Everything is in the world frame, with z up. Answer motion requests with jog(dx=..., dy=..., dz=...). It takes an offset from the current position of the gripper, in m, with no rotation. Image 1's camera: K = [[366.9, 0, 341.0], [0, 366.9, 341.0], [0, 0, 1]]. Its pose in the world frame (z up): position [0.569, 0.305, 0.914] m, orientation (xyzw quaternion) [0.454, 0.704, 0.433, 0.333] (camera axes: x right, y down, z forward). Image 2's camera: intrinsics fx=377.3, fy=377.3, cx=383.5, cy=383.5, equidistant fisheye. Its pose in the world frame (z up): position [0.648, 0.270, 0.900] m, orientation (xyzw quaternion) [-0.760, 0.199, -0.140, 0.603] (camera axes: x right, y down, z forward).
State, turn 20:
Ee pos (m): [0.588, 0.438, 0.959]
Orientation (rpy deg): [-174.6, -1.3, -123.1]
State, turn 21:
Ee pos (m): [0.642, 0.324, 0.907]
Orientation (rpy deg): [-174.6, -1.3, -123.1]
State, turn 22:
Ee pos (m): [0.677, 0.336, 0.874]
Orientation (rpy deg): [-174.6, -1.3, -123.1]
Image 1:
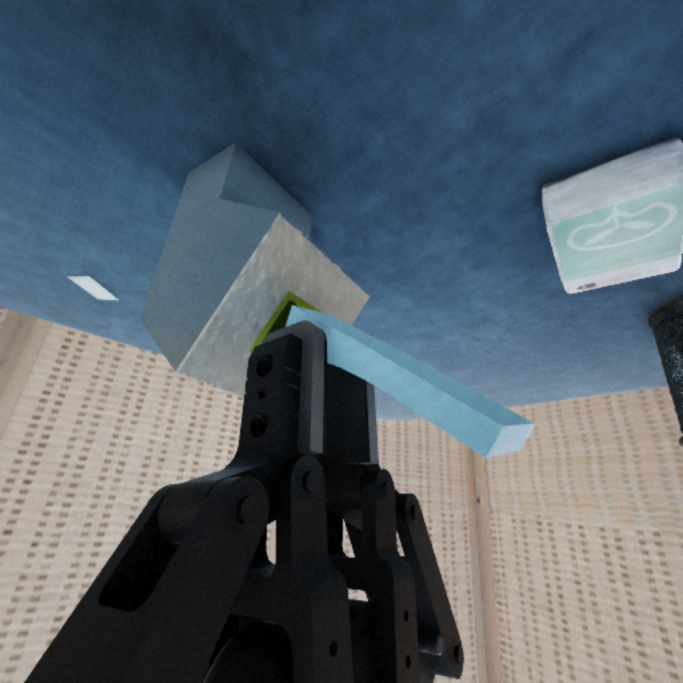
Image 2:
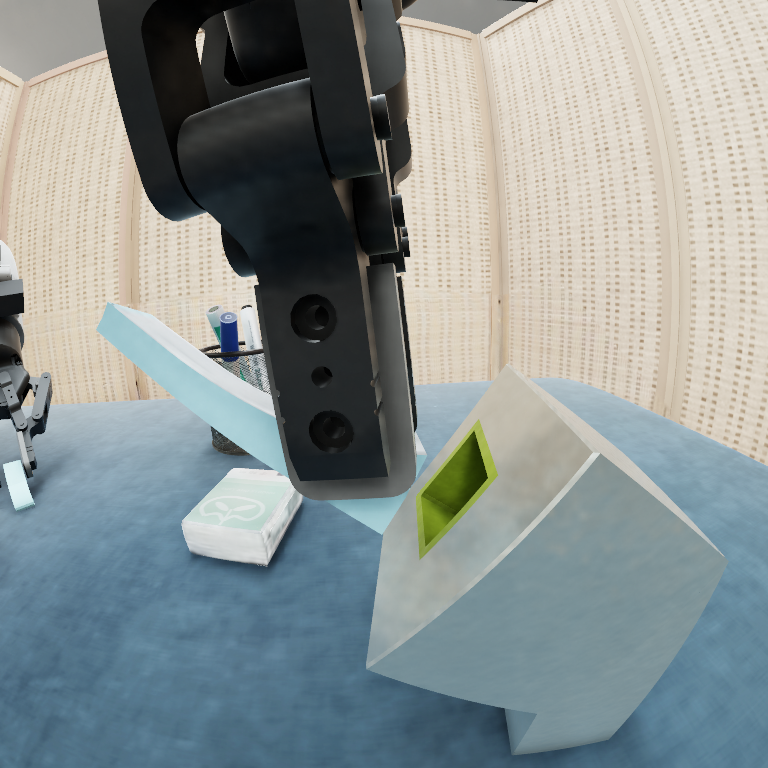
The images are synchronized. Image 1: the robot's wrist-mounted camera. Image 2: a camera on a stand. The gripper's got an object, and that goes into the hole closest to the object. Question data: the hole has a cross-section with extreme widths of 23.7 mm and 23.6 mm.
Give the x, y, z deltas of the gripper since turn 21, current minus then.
[0.035, 0.012, -0.033]
